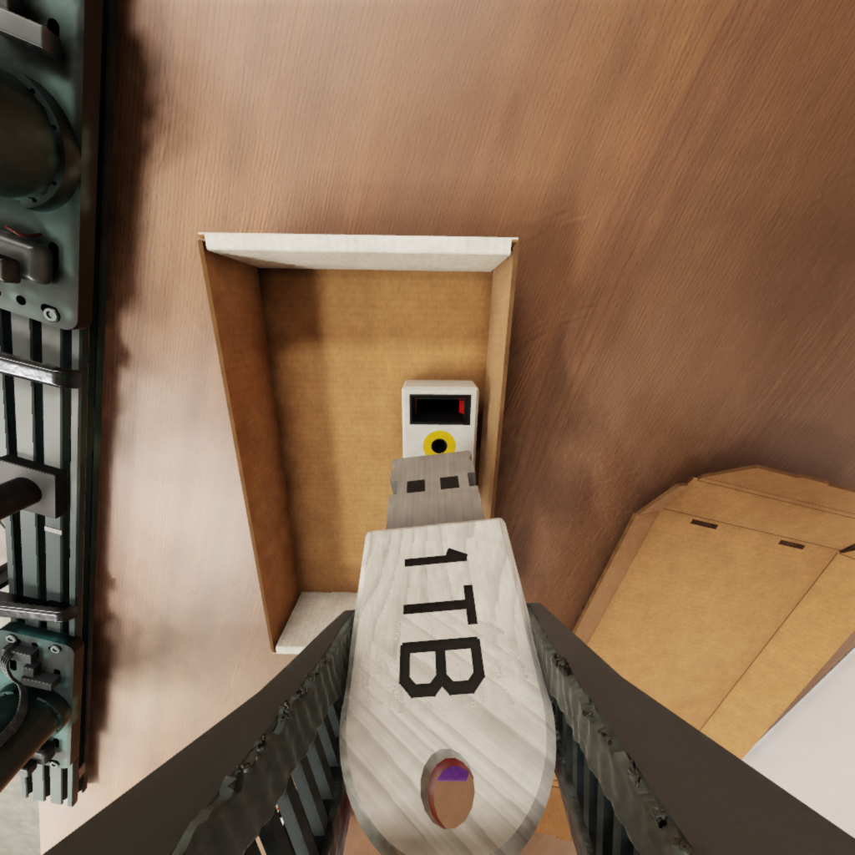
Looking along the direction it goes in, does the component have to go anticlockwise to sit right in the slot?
No
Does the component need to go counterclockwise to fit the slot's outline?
No
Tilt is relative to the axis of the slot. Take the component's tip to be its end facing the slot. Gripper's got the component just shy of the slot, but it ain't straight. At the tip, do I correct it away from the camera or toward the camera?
Away
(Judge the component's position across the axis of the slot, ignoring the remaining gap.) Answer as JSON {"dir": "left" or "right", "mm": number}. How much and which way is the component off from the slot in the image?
{"dir": "left", "mm": 5.8}
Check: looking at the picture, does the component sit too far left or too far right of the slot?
Too far left
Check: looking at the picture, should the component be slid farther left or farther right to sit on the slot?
Farther right
